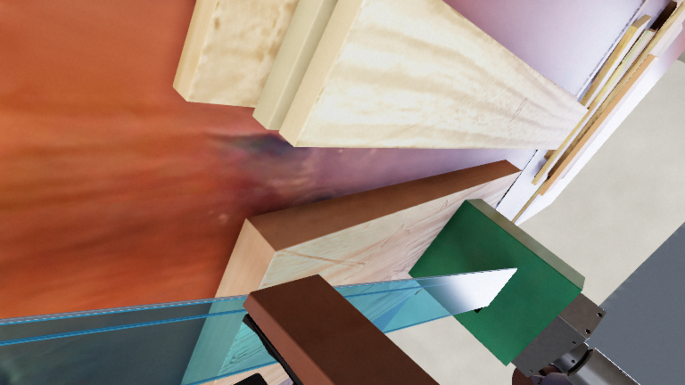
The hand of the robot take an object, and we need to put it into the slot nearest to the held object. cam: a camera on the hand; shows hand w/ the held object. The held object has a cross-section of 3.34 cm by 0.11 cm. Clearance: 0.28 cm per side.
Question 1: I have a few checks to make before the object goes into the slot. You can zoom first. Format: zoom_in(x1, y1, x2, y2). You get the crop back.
zoom_in(440, 215, 610, 385)
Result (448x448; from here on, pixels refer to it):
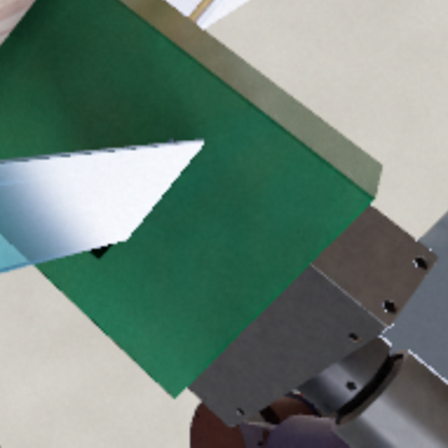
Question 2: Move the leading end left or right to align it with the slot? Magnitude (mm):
left, 8 mm
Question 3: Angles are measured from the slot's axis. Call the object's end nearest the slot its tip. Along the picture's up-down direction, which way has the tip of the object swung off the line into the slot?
Downward
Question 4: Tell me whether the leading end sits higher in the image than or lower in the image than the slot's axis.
higher
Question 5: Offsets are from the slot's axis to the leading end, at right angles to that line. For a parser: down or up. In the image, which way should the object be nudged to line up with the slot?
down
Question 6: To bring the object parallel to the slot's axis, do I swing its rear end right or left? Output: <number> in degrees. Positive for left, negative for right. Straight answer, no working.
-7.5
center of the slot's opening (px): [134, 199]
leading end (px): [163, 190]
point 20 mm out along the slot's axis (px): [115, 216]
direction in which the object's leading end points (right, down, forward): [0.65, 0.11, 0.75]
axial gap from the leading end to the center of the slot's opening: 2 mm
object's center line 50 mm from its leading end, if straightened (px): [114, 235]
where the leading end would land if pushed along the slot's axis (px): [166, 188]
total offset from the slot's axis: 9 mm
